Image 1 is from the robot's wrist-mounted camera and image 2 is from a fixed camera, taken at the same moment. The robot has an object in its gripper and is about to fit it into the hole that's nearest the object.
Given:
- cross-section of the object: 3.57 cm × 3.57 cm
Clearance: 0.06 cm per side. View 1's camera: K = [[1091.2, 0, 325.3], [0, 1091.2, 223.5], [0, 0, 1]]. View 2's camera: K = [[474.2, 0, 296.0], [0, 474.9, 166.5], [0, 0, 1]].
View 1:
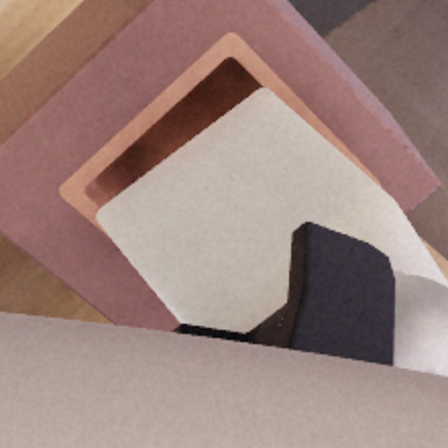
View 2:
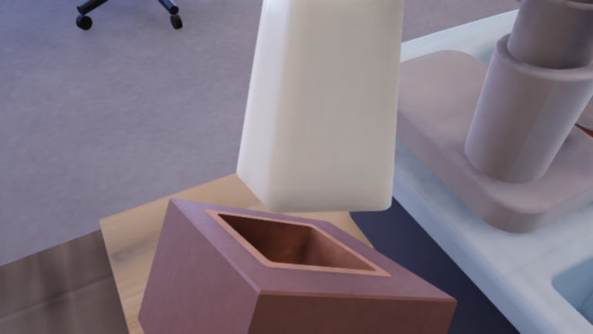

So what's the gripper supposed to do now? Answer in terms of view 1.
Swing the object's back end 11° to the left and 6° further from the camera, pivoting on its leading end. Turn it 10° anticlockwise, as seen from its back end. Then slide it straight in.
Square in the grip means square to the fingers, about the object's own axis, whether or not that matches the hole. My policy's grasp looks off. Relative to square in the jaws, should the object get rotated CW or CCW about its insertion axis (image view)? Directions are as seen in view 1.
CCW
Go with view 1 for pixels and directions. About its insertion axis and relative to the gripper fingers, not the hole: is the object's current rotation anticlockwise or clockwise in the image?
clockwise
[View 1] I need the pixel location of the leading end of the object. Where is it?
(236, 224)
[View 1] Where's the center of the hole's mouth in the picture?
(225, 189)
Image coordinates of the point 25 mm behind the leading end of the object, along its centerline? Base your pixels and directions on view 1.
(281, 271)
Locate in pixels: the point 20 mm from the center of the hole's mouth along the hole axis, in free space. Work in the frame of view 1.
(238, 237)
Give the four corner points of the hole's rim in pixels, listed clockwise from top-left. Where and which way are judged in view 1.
(80, 191), (230, 52), (361, 187), (220, 311)
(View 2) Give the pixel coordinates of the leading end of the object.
(308, 194)
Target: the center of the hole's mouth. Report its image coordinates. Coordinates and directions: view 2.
(294, 241)
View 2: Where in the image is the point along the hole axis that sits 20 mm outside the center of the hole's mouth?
(313, 177)
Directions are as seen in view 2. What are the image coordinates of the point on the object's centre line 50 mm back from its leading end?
(328, 17)
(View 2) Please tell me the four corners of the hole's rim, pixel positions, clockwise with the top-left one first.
(216, 213), (311, 226), (378, 271), (270, 262)
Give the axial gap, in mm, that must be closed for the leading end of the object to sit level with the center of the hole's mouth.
14.7 mm
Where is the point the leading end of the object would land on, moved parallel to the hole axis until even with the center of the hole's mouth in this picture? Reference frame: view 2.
(294, 240)
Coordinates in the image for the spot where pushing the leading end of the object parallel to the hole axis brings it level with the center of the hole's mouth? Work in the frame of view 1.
(226, 190)
